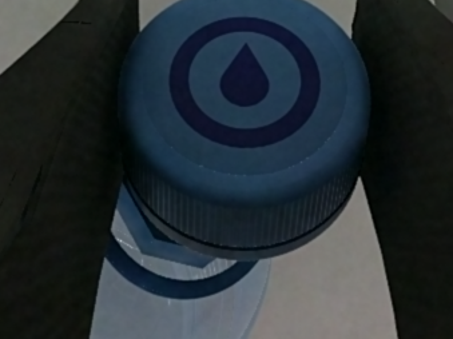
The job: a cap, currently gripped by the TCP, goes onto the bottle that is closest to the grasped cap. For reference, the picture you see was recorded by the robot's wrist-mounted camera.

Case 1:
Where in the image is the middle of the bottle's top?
[201, 164]
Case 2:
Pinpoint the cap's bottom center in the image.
[241, 137]
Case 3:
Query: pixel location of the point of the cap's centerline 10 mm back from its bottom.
[243, 93]
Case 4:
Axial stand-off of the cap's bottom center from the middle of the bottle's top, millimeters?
23 mm
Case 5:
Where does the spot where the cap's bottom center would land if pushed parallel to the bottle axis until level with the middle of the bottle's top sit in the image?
[199, 186]
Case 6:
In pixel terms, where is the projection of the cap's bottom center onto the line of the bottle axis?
[243, 112]
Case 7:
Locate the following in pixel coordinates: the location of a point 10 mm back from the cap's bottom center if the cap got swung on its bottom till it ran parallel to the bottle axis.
[265, 110]
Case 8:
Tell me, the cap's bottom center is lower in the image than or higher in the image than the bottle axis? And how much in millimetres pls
Lower, 3 mm
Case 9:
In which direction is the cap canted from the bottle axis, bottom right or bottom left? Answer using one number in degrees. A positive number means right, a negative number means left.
14
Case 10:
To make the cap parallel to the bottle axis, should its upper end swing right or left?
Right
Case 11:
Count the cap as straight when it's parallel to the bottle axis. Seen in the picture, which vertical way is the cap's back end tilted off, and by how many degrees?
Up, 11°
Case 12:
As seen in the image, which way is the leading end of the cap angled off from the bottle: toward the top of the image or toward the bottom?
bottom
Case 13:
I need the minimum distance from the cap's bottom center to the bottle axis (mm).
3 mm
